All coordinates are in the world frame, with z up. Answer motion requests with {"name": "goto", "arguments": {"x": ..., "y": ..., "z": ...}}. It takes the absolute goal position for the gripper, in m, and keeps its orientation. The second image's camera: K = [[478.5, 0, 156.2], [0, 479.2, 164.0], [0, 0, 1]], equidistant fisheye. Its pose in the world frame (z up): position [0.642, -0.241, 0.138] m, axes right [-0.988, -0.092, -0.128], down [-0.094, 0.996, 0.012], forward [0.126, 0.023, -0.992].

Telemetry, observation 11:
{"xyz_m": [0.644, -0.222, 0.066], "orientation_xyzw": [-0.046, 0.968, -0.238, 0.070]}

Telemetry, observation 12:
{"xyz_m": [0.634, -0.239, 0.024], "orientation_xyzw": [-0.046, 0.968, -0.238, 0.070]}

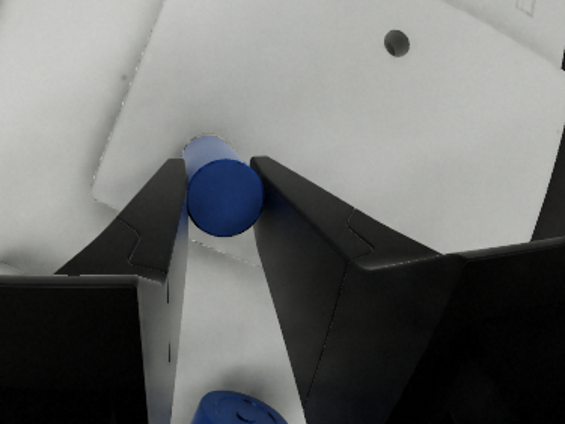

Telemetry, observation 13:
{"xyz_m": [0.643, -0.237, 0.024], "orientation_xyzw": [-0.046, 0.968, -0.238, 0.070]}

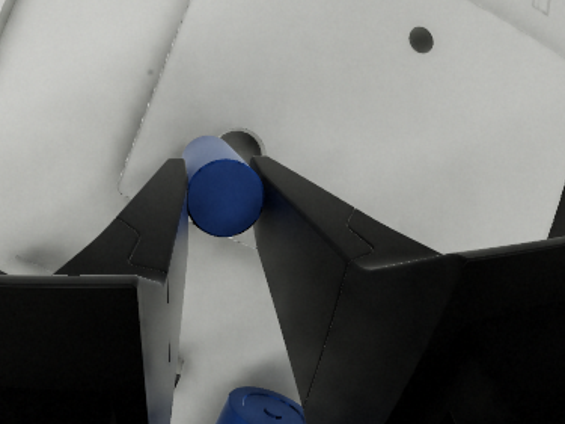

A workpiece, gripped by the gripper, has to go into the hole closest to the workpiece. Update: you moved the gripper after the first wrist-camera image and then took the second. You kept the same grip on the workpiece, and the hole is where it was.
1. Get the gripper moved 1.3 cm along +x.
{"name": "goto", "arguments": {"x": 0.656, "y": -0.237, "z": 0.024}}
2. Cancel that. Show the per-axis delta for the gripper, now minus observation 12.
[0.009, 0.002, 0.000]
